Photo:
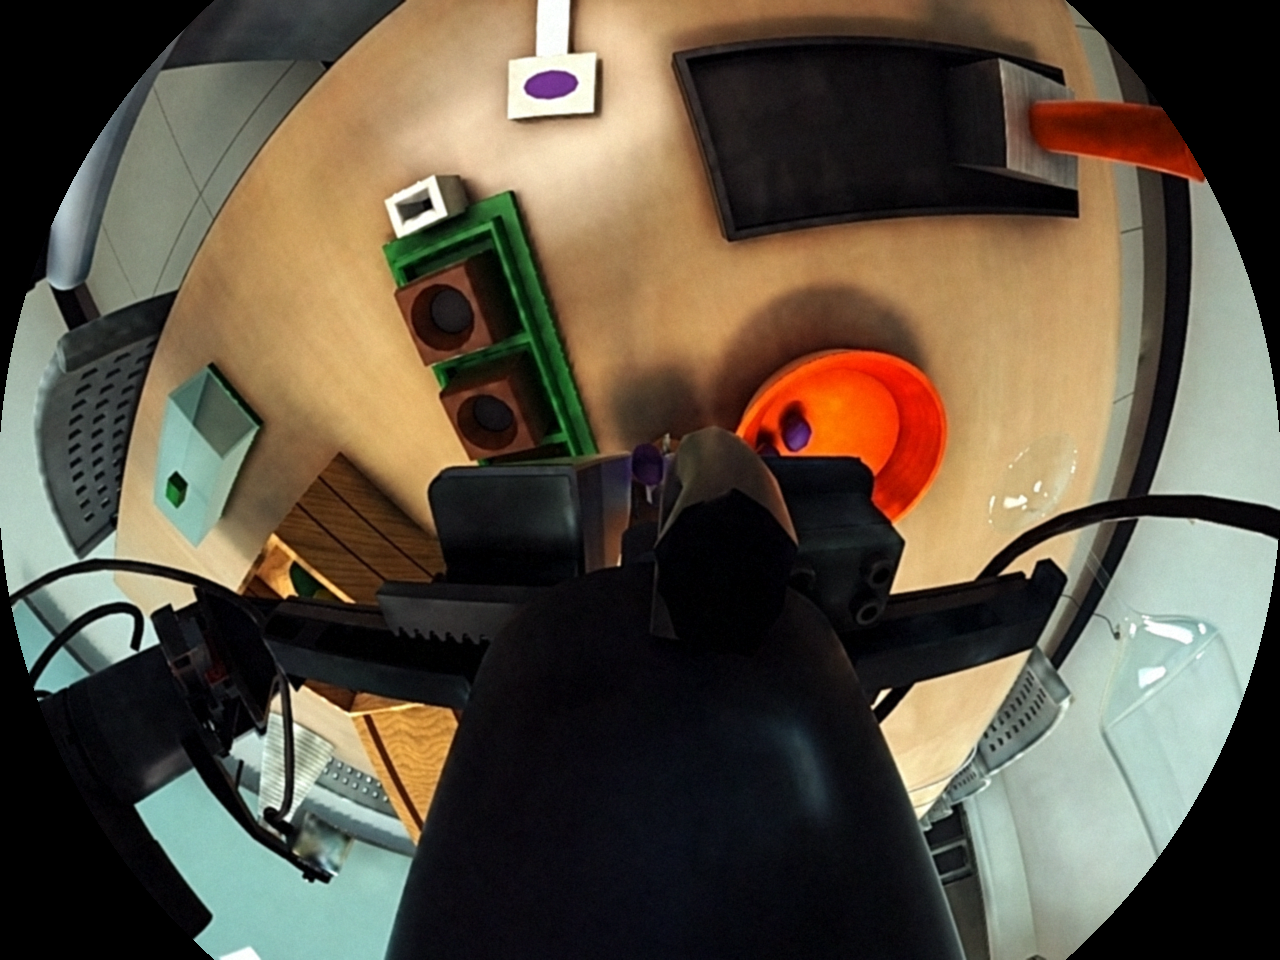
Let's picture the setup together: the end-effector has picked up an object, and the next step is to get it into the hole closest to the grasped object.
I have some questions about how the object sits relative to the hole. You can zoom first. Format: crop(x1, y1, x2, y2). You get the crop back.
crop(620, 420, 730, 530)
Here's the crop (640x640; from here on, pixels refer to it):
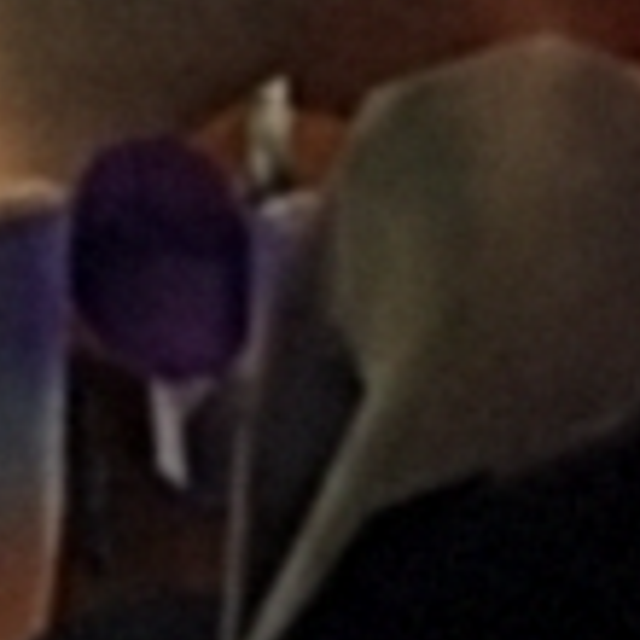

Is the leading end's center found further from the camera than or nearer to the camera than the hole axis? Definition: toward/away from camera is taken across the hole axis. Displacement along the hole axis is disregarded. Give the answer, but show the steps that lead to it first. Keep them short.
Leading end at (198, 349), hole at (280, 391)
Gap along the axis ≈ 2.7 mm
Pushed straight in, it lands at (207, 370)
Its miss has a component of 46.6 px further from the camera
Scale that way ≈ 14.1 px/mm
Offset = 46.6 / 14.1 = 3.3 mm
Final answer: further

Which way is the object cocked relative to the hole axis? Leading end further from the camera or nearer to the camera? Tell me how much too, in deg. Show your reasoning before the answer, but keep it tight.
If it were straight, the object would be seen about 31° from end-on
It's seen about 47° from end-on
Its back end leans 47 - 31 = 16° further from the camera, so its leading end points nearer to the camera
Final answer: nearer, 16 degrees
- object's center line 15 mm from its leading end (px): (129, 169)
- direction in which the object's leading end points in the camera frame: [0.28, 0.69, 0.67]
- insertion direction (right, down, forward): [0.24, 0.48, 0.85]
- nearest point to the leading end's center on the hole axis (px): (272, 370)
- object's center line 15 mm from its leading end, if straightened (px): (142, 221)
